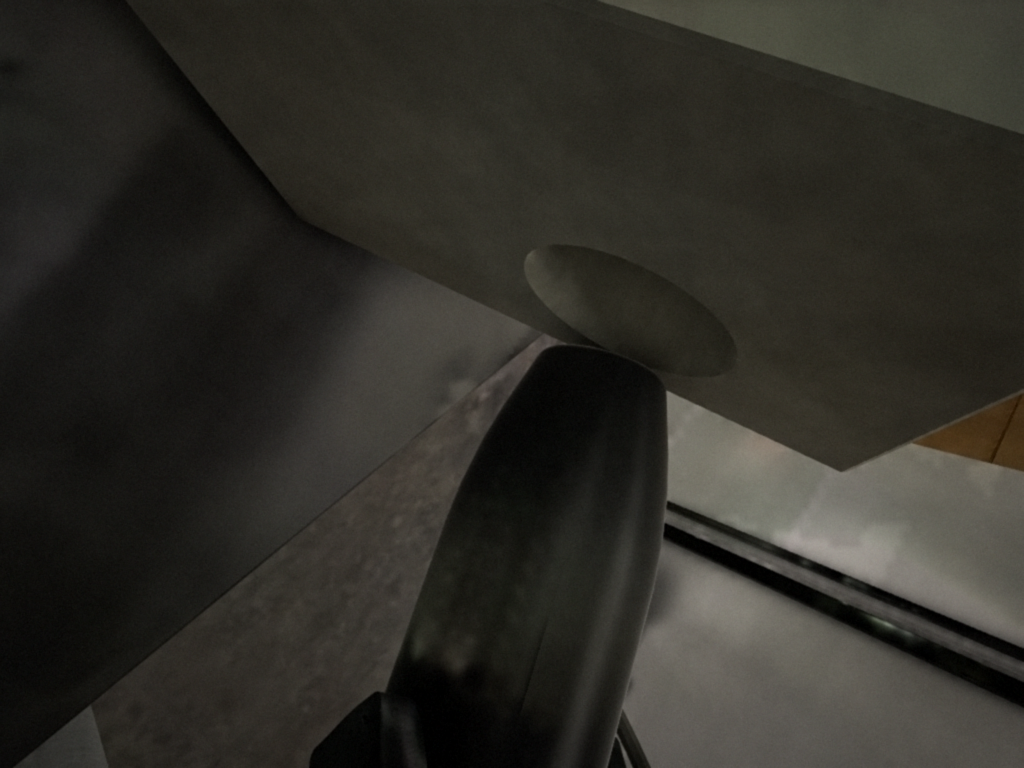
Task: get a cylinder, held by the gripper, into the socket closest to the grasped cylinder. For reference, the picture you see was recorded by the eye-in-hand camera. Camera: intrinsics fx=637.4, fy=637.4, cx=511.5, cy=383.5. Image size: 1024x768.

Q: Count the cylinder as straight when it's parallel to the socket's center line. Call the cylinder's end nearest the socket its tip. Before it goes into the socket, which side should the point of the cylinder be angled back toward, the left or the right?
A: It should be angled back toward the right.
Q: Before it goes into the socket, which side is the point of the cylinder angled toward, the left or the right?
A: It's angled toward the left.
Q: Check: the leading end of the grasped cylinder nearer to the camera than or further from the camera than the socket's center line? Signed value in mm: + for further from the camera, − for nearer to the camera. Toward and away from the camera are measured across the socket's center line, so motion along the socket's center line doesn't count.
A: 17.9
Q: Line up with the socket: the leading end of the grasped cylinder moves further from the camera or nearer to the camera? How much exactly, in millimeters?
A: Nearer, 17.9 mm
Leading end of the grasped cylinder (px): (603, 367)
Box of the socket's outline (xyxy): [524, 244, 736, 377]
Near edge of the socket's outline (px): (649, 269)
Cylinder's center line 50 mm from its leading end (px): (525, 625)
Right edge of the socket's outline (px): (730, 370)
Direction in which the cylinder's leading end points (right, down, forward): [0.31, -0.92, 0.23]
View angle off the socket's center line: 68°
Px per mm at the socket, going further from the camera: 2.2
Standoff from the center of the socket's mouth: 4.2 mm
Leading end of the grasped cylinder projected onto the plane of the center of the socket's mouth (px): (612, 349)
